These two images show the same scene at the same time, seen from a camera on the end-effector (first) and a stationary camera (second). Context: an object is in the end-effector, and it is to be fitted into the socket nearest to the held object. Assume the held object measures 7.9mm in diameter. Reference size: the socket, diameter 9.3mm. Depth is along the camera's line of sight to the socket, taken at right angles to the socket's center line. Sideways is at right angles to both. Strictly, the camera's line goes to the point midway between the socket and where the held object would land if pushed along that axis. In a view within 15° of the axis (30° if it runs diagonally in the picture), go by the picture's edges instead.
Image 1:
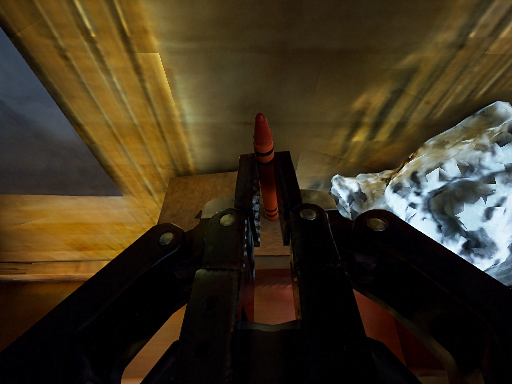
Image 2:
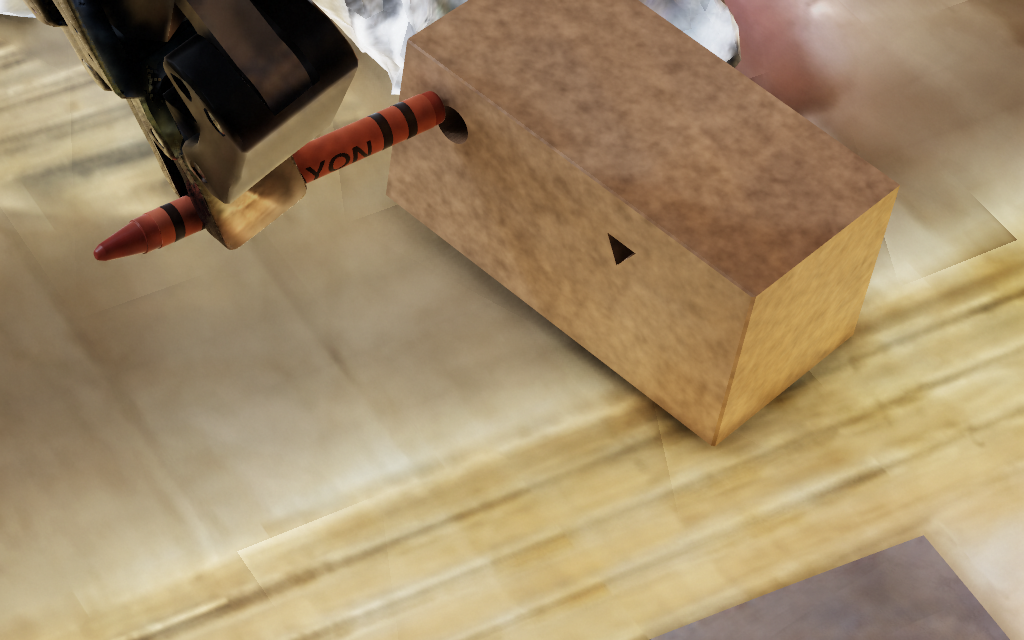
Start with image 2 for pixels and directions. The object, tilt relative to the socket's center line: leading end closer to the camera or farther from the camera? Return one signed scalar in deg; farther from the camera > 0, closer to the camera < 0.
-6
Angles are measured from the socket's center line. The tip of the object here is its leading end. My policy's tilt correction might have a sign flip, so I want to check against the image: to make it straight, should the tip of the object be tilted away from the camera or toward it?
The tip should be tilted away from the camera.
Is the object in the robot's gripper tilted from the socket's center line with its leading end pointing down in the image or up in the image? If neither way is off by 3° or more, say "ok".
down
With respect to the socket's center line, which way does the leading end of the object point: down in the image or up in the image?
down
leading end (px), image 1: x=271, y=216
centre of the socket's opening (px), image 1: x=267, y=212
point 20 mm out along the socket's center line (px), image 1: x=259, y=197
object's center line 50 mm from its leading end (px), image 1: x=266, y=171
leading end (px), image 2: x=436, y=106
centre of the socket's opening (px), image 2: x=452, y=124
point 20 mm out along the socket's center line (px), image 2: x=388, y=167
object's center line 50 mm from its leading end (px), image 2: x=243, y=190
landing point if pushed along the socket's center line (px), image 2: x=442, y=102
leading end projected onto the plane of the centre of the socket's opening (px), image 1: x=272, y=217
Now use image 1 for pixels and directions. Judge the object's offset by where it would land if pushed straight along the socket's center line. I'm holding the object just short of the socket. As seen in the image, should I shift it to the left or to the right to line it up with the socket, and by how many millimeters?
To the left, 1.1 mm
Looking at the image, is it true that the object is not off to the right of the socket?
No
